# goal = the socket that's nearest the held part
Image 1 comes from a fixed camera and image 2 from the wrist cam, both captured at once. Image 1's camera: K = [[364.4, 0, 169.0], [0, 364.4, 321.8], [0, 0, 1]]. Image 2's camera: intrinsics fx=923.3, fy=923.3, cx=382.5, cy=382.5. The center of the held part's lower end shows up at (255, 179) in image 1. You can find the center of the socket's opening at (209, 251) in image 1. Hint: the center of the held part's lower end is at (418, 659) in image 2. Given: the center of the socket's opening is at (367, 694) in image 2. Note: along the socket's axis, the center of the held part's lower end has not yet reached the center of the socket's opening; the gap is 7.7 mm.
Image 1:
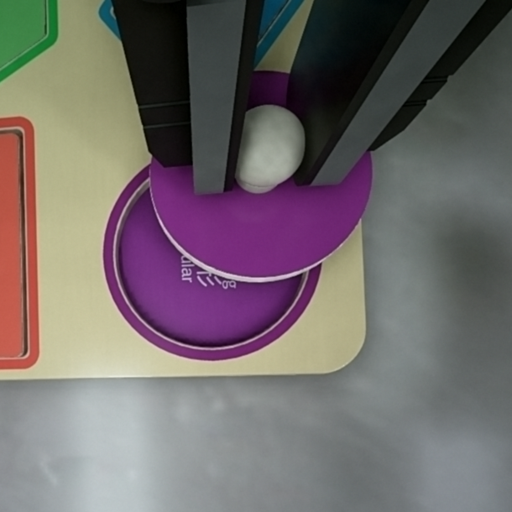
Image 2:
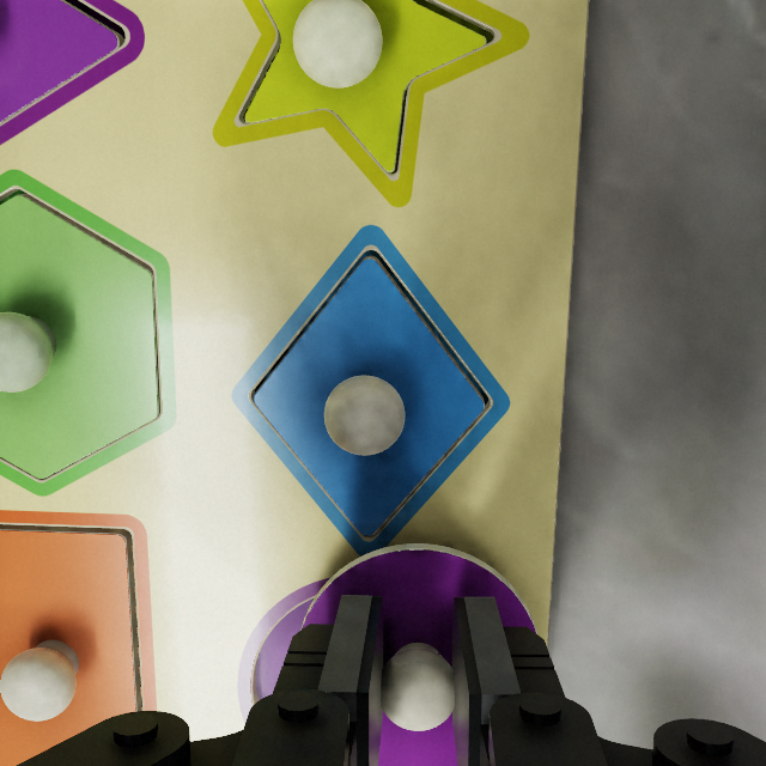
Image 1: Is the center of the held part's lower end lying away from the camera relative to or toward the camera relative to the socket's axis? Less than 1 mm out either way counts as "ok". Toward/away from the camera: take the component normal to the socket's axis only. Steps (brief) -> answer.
Image 1: leading end at (255, 179), socket at (209, 251)
Image 2: leading end at (418, 659), socket at (367, 694)
Let g be the gap along the axis, d the offset away from image 1's camera, and s the offset to the right in image 1
s ≈ 5.7 mm
In image 1 it looks 14.8 mm out along the axis: 0.21 g + 0.96 d - 0.16 s = 14.8
In image 2 it looks -6.9 mm out along the axis: 0.55 g - 0.82 d + 0.14 s = -6.9
Solving: g = 7.8 mm, d = 14.7 mm
Final answer: away
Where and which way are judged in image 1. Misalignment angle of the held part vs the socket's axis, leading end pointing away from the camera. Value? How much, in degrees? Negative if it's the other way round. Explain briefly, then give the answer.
If it were straight, the held part would be seen about 23° from end-on
It's seen about 29° from end-on
Its rear end leans 29 - 23 = 6° away from the camera, so its leading end points toward the camera
Final answer: -6
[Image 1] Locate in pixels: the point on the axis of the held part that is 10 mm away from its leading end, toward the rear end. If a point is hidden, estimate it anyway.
(264, 150)
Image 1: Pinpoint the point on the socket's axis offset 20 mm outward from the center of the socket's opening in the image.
(211, 226)
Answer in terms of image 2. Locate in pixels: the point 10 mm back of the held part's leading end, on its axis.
(417, 686)
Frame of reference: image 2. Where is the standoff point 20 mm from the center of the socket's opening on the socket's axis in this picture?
(358, 763)
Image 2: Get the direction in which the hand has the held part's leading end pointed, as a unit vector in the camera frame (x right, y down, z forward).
[0.05, -0.16, 0.99]
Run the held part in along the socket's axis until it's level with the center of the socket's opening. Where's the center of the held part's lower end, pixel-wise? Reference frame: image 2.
(419, 636)
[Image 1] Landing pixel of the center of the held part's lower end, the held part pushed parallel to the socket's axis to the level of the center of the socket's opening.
(250, 193)
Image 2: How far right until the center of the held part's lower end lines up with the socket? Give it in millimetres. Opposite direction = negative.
-8.6
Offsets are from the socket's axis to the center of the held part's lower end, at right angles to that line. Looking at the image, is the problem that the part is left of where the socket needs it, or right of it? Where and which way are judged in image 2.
It's right of it.
